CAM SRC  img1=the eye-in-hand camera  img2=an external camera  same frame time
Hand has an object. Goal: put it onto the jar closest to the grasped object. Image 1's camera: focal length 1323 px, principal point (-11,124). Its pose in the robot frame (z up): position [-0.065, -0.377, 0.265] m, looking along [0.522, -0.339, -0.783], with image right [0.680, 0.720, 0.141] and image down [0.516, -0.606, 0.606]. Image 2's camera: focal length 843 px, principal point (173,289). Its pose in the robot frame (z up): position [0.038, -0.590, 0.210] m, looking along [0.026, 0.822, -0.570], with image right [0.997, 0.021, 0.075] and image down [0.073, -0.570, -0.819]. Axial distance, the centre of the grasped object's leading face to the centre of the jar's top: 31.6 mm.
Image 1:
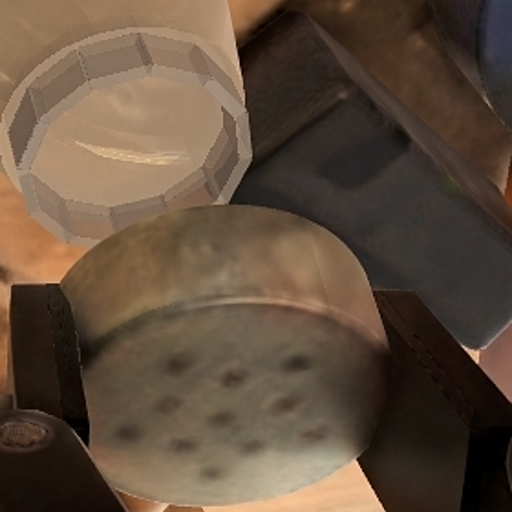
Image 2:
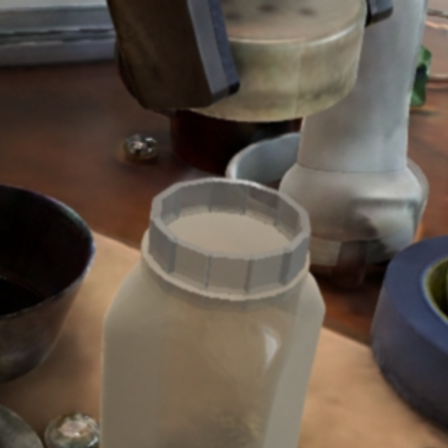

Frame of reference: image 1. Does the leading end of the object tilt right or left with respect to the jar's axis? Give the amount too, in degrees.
Right, 7.5°

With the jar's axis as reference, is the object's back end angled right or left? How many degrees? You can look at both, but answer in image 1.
Left, 7.5°
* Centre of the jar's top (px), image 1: (136,164)
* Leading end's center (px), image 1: (205,315)
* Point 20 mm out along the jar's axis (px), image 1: (169,257)
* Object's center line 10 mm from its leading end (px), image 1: (217,375)
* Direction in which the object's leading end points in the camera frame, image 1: [-0.01, -0.63, 0.78]
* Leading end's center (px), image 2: (252,71)
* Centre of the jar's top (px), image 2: (230,215)
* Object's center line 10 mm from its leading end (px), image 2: (255,23)
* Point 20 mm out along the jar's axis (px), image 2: (241,129)
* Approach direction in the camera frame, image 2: [-0.07, 0.82, 0.57]
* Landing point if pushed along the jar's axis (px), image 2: (233,211)
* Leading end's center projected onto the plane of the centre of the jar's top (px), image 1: (147,160)

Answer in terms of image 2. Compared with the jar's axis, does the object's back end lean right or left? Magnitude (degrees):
Left, 3.5°

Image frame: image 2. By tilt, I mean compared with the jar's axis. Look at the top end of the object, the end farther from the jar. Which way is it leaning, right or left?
Left
